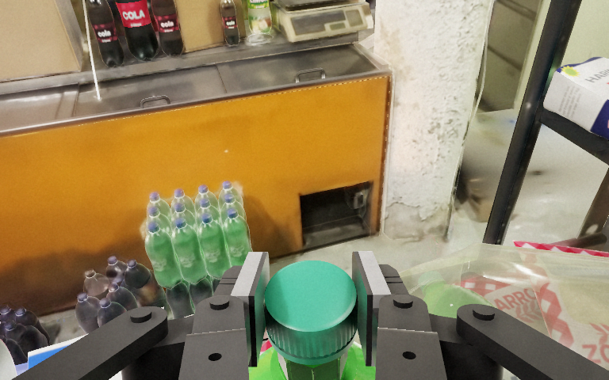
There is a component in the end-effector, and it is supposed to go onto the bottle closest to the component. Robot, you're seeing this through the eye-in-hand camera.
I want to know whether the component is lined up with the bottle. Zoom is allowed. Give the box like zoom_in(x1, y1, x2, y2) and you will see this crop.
zoom_in(250, 220, 410, 380)
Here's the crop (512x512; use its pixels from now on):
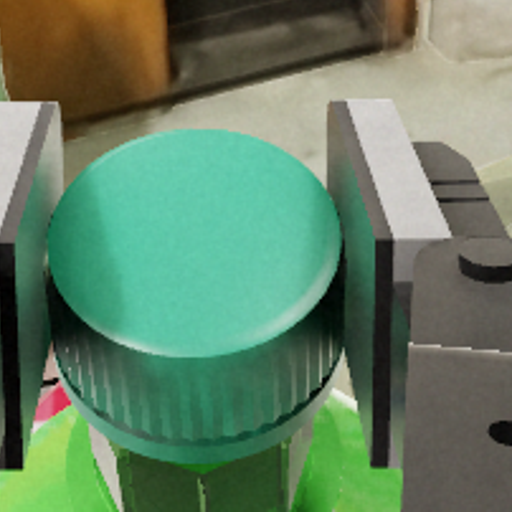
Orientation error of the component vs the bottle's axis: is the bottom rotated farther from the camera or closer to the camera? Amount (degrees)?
0 deg
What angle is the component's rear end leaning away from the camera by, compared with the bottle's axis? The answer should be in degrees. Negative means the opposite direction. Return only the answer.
0
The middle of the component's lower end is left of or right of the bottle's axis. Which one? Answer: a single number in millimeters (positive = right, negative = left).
0.4
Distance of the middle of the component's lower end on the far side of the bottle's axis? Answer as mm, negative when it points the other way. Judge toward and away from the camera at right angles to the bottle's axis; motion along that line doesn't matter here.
-1.5
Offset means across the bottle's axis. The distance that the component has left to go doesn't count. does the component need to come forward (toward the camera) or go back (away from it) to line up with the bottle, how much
back, 1.5 mm
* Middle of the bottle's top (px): [198, 378]
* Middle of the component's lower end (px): [199, 331]
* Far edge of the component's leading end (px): [191, 219]
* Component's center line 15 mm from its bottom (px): [193, 237]
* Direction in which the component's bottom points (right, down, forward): [0.05, 0.81, 0.58]
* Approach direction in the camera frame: [0.05, 0.81, 0.58]
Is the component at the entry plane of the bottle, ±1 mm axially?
No
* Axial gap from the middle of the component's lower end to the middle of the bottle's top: 10.6 mm
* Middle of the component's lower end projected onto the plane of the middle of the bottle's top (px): [202, 390]
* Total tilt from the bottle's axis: 0 deg
